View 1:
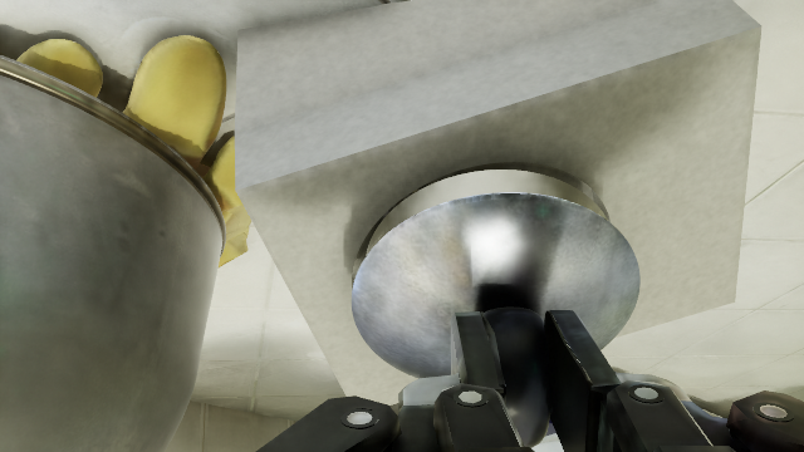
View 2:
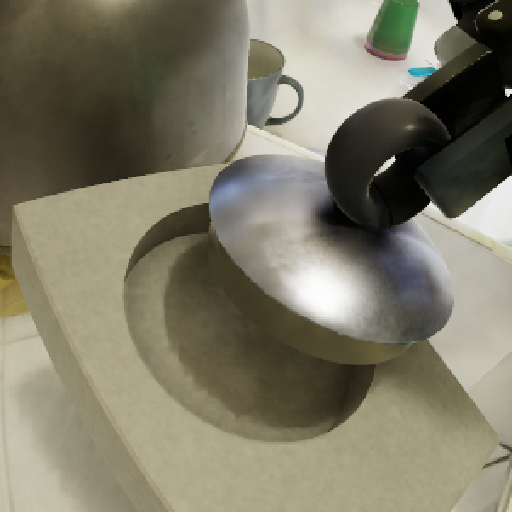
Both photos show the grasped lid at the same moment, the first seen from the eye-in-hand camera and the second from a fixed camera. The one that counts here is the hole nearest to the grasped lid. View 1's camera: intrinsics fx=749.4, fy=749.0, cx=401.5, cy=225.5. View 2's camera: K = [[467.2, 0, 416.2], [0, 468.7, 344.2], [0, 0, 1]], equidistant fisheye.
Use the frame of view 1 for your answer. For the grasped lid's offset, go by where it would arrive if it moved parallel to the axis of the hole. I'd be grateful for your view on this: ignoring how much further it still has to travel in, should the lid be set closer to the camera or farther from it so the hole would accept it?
farther

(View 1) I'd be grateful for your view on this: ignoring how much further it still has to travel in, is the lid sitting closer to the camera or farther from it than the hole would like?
closer

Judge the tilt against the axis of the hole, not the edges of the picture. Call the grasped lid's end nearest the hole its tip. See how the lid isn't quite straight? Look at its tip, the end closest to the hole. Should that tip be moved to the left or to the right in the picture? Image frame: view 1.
Left

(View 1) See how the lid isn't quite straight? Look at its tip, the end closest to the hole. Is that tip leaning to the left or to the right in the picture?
Right

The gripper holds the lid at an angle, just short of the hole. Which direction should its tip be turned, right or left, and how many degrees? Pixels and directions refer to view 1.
Left, 8.6 degrees
